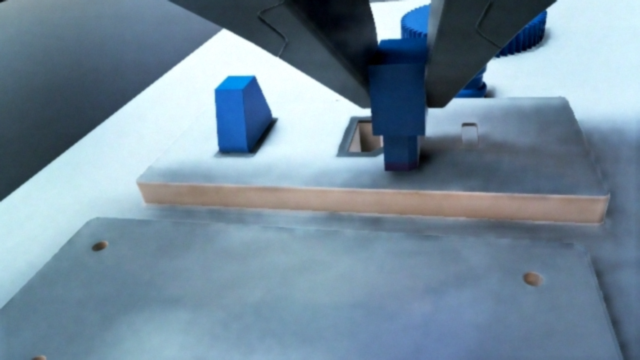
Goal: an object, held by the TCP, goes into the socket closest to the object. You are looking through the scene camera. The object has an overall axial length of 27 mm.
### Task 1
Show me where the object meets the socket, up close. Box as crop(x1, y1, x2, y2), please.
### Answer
crop(310, 10, 590, 290)
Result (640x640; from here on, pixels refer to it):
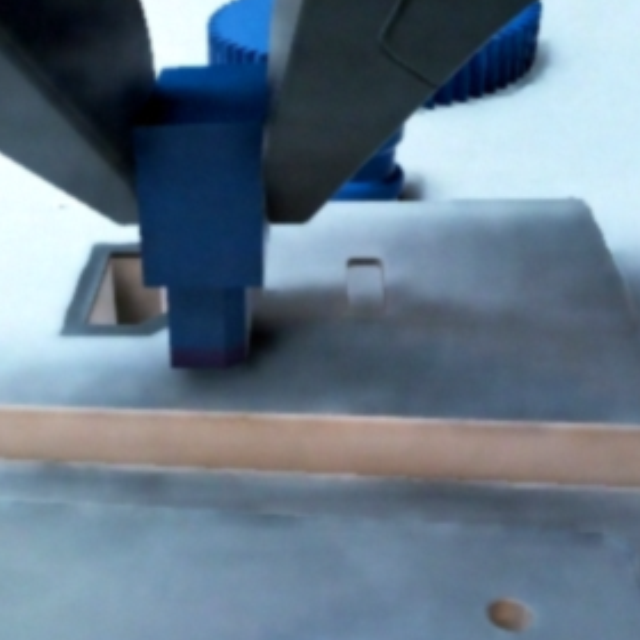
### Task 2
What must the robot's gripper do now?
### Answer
Swing the object's back end 4 deg nearer to the camera, pivoting on its leading end. Move the object 8.6 mm to the left and 14.2 mm further from the camera. Then push it straight in.
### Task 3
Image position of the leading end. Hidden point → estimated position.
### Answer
(214, 331)
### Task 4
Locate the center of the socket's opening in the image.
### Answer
(137, 286)
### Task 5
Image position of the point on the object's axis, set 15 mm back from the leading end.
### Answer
(210, 204)
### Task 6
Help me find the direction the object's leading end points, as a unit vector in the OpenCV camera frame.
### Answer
[0.12, 0.86, 0.50]
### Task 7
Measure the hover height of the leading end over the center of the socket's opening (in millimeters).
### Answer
1.4
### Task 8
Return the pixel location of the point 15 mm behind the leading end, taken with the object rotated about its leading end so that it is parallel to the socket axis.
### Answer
(210, 207)
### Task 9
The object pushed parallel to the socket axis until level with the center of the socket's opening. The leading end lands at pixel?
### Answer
(214, 342)
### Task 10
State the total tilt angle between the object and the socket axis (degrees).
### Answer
4
